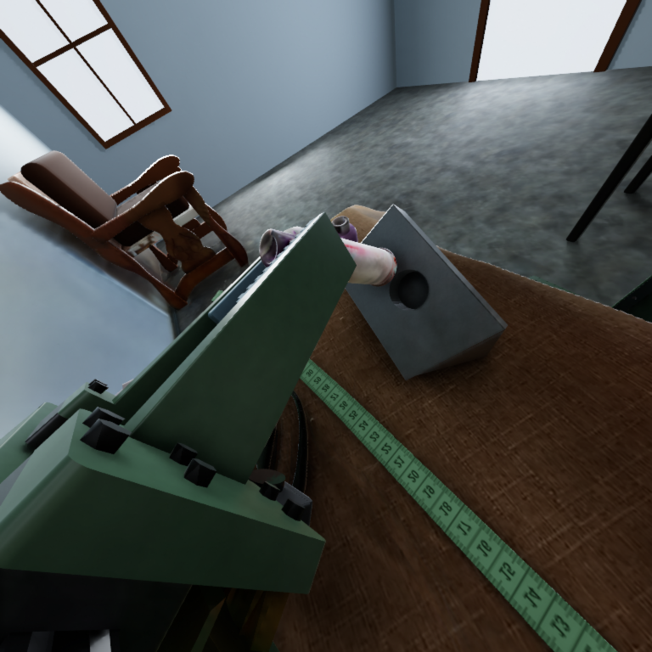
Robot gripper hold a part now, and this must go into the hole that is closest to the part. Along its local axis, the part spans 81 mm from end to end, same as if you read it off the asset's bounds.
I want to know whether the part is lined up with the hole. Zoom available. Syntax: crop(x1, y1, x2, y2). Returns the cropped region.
crop(320, 180, 460, 320)
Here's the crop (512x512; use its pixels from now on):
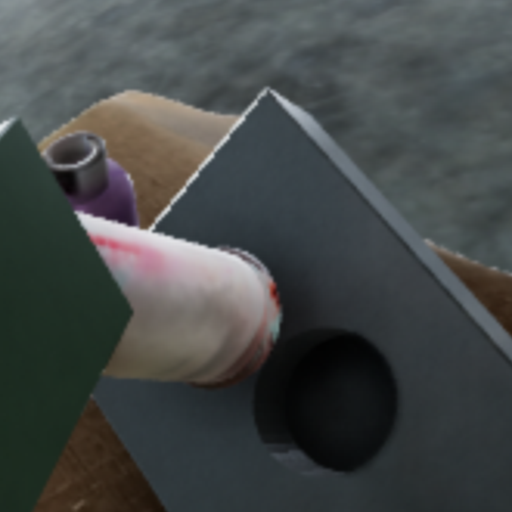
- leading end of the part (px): [218, 320]
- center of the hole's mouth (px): [320, 403]
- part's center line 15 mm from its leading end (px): [171, 310]
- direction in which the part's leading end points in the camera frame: [0.68, -0.09, 0.73]
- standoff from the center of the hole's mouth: 0.0110 m
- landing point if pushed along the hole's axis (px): [248, 325]
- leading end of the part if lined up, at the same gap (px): [293, 402]
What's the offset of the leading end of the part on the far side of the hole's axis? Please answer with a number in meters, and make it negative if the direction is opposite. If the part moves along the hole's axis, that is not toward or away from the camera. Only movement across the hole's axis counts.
0.0160
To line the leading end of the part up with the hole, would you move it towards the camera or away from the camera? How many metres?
0.0160 m towards
